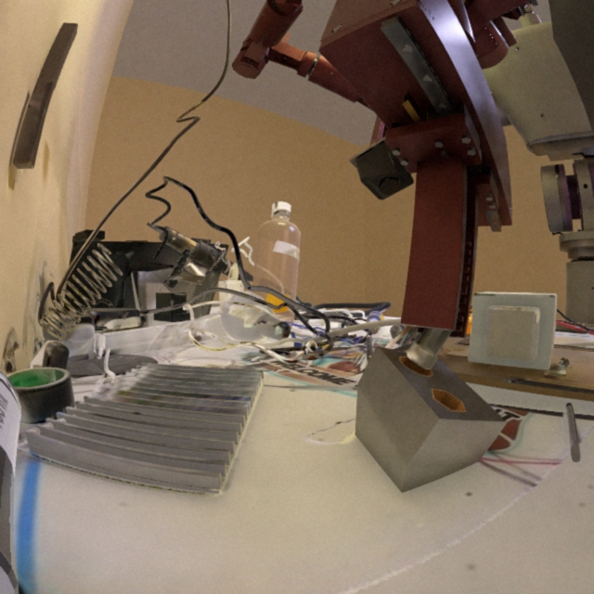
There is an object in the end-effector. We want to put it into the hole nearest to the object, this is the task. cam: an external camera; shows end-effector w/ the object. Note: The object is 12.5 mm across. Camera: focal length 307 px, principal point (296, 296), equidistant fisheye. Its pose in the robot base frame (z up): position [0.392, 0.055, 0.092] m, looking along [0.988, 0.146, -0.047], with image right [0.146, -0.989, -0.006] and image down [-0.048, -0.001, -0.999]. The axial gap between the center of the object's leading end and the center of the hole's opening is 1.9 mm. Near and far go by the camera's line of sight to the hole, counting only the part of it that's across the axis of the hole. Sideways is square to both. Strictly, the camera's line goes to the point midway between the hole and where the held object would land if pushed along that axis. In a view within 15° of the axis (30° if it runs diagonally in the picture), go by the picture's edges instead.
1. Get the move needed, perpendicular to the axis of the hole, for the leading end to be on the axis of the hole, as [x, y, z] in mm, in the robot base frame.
[0.4, -0.3, -0.1]

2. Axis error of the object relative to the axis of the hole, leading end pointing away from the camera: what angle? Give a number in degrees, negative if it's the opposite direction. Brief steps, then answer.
If it were straight, the object would be seen about 73° from end-on
It's seen about 82° from end-on
Its back end leans 82 - 73 = 9° farther from the camera, so its leading end points closer to the camera
Final answer: -9

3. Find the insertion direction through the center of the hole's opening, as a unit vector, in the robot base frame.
[0.15, 0.37, -0.92]

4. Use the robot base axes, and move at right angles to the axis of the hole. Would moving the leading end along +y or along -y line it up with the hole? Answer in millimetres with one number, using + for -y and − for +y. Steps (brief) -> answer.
Move right ≈ 0.2 mm, along [-0.33, -0.86, -0.40]
Move farther from the camera ≈ 0.5 mm, along [0.93, -0.36, 0.01]
y: 0.2 × -0.86 + 0.5 × -0.36 = -0.4 mm
Final answer: +0.4

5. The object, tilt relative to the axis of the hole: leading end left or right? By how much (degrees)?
left, 6 deg

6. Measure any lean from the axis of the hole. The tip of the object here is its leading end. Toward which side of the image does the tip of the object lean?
Left

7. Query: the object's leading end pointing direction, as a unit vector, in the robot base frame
[0.05, 0.51, -0.86]
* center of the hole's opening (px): (416, 366)
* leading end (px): (417, 362)
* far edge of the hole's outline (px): (418, 361)
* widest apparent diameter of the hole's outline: 35 px
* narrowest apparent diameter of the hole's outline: 11 px
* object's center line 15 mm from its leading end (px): (437, 331)
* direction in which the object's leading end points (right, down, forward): [-0.49, 0.85, 0.16]
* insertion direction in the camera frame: [-0.34, 0.91, 0.25]
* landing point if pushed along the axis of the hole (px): (415, 366)
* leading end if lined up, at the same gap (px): (418, 362)
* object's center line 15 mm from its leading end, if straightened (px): (433, 330)
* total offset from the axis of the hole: 0.5 mm
